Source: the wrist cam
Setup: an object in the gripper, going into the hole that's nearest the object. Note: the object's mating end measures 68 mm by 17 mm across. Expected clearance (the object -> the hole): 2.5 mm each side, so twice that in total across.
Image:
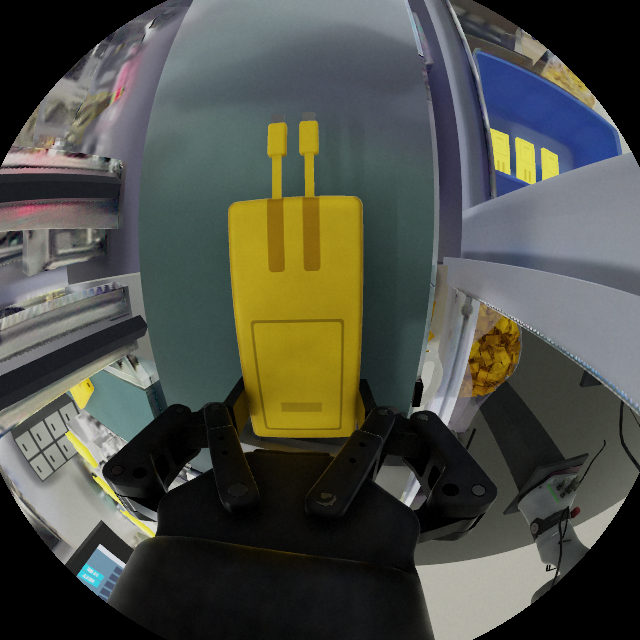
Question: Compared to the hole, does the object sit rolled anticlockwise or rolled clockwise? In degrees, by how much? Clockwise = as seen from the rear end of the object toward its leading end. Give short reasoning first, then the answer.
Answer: Across its leading end, its midline runs from [257, 430] to [352, 431]
Matched to the hole, that would run from [260, 424] to [352, 437]
So it's rolled about 12° anticlockwise
Answer: anticlockwise, 12°
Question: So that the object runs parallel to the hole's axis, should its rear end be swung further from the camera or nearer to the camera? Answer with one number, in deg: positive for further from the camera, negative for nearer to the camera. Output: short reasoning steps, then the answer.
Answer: Leading end at [304, 432]
50 mm back along its center line: [300, 368]
If it were straight, that would be at [301, 368]
The difference has a component of 0.1 px further from the camera
At about 0.79 px/mm, that's 0.1 / 0.79 = 0.1 mm
Its rear end leans asin(0.1 / 50) = 0° that way
Answer: 0
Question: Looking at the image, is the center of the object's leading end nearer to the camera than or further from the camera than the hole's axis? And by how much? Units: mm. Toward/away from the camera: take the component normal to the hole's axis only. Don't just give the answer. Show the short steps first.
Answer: Leading end at [304, 432], hole at [305, 437]
Gap along the axis ≈ 1.4 mm
Pushed straight in, it lands at [304, 433]
Its miss has a component of 3.7 px further from the camera
Scale that way ≈ 0.98 px/mm
Offset = 3.7 / 0.98 = 3.8 mm
Answer: further, 3.8 mm
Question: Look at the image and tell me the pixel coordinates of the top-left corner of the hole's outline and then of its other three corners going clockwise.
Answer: [261, 418], [361, 433], [358, 456], [248, 437]
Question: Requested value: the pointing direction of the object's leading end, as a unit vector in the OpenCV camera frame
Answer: [0.02, 0.96, 0.28]
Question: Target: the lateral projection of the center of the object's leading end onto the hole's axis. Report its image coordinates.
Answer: [305, 435]
